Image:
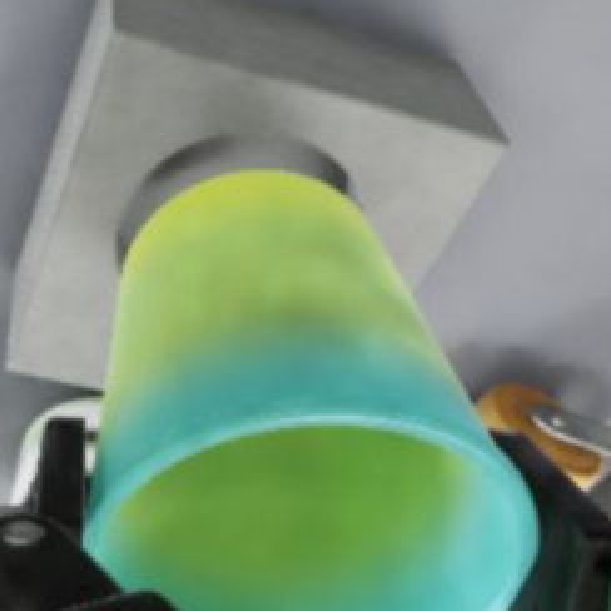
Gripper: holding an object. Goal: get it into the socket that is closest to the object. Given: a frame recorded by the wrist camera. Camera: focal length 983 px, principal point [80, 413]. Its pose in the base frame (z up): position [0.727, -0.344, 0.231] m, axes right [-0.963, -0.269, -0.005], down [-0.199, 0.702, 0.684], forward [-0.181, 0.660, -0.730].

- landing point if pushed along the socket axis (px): [235, 216]
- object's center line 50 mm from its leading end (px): [279, 455]
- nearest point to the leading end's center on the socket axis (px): [251, 309]
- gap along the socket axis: 23.9 mm
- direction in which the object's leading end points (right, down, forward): [0.03, -0.68, 0.73]
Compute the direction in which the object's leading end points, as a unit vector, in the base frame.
[-0.02, 0.00, -1.00]
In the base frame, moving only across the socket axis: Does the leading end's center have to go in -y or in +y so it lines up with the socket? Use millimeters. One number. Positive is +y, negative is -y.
6.9
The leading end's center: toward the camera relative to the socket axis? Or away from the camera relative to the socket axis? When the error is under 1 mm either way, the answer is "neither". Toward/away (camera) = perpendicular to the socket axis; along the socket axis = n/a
toward
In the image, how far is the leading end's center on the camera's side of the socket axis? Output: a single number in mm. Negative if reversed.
7.7
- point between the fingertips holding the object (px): [270, 460]
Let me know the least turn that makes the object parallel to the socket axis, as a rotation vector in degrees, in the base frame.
[0, -1, 0]
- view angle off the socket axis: 34.4 degrees
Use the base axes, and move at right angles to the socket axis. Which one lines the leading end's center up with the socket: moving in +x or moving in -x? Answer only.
-x
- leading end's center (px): [248, 279]
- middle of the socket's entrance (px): [238, 245]
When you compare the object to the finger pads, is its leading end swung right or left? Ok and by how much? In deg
0.0 degrees
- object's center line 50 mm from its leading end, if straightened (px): [285, 457]
